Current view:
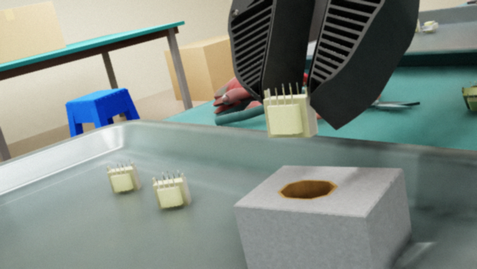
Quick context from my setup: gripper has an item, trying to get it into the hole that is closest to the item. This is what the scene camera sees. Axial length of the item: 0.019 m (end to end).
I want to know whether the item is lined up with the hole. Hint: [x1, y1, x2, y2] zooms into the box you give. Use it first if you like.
[230, 60, 410, 240]
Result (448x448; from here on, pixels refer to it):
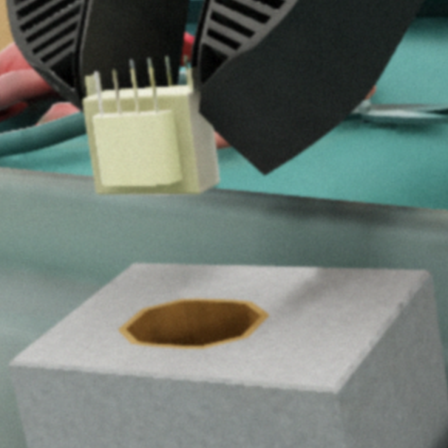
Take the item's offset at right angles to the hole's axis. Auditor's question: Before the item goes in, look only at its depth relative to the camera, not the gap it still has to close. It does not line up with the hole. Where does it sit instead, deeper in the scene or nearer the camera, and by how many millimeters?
Nearer the camera, 1 mm
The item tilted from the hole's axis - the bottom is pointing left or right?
Left
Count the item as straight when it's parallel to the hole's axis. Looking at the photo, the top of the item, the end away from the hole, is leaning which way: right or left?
right
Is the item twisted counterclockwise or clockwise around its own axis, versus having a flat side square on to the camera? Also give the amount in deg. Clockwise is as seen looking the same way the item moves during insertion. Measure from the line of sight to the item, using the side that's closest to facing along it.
31° clockwise
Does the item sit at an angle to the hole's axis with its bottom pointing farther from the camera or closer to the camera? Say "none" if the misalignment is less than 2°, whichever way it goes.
Closer
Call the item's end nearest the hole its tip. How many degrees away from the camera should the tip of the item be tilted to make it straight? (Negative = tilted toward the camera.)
4°
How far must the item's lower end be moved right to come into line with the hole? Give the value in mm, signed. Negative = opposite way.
1
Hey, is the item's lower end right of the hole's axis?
No
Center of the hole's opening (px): [192, 322]
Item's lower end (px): [157, 190]
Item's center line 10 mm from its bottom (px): [148, 122]
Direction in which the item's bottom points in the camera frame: [0.15, 0.97, 0.19]
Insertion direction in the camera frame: [0.21, 0.94, 0.26]
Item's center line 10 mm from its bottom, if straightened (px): [144, 124]
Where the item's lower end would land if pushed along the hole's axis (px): [184, 326]
